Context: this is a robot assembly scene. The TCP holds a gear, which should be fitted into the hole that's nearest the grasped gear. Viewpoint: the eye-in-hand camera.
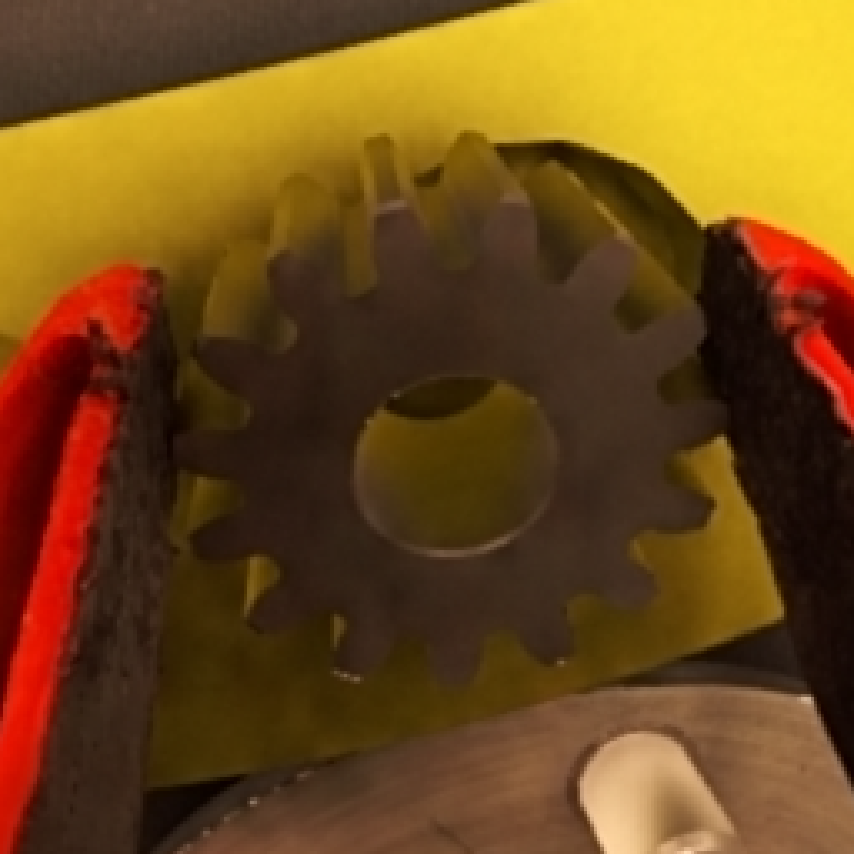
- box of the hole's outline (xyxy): [315, 140, 729, 546]
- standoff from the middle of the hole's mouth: 6 mm
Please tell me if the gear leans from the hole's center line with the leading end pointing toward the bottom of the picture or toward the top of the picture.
up
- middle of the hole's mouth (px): [530, 351]
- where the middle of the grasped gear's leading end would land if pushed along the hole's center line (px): [420, 334]
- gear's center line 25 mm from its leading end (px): [455, 465]
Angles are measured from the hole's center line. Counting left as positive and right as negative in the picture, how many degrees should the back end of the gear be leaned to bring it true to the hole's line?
-2°
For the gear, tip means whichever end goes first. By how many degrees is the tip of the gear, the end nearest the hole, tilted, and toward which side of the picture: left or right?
2° to the right
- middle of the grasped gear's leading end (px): [428, 347]
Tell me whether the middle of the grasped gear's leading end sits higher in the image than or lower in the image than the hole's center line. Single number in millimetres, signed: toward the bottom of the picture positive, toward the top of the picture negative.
-2
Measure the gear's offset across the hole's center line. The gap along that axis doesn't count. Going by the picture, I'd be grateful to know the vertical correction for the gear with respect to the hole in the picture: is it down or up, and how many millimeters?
Down, 2 mm
